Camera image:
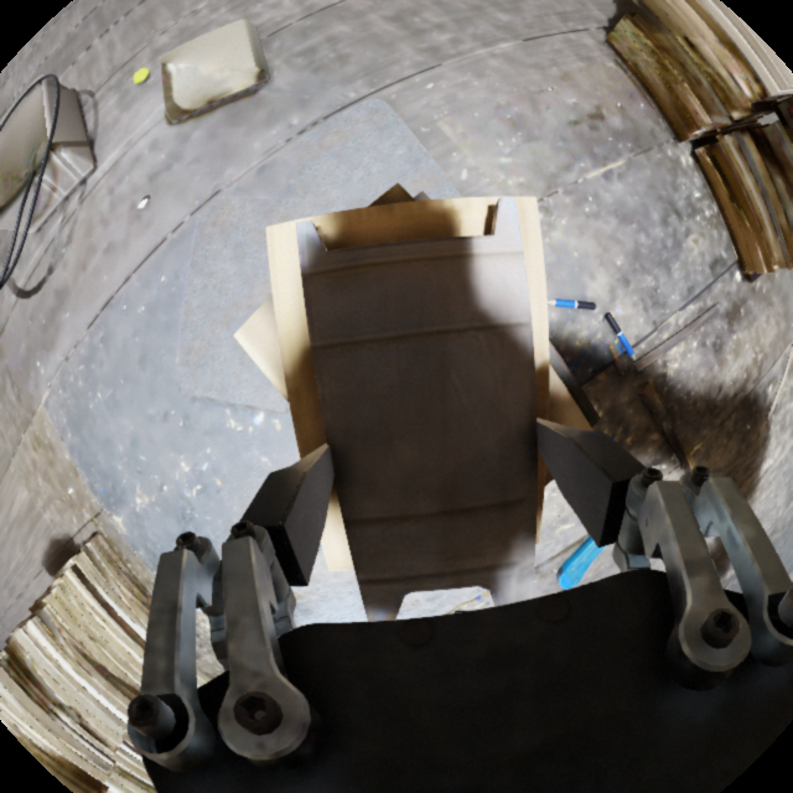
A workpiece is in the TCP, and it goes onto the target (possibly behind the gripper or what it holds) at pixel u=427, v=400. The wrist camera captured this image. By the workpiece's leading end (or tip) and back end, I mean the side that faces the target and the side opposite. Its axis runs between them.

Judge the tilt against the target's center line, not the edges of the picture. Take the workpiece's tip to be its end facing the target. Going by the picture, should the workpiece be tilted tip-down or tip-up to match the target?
tip-up
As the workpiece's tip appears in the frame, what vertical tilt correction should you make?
Tip tilted up
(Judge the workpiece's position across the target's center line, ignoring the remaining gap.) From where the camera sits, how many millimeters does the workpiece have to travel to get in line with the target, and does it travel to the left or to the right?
2.5 mm, to the left
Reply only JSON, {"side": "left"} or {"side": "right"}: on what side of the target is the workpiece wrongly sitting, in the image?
{"side": "right"}
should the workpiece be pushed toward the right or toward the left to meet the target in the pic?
toward the left
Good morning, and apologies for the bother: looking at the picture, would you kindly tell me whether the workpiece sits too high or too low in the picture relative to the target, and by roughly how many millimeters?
Too low, by 7.4 mm
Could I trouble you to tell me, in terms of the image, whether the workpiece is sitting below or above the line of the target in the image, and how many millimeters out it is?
Below, 7.4 mm
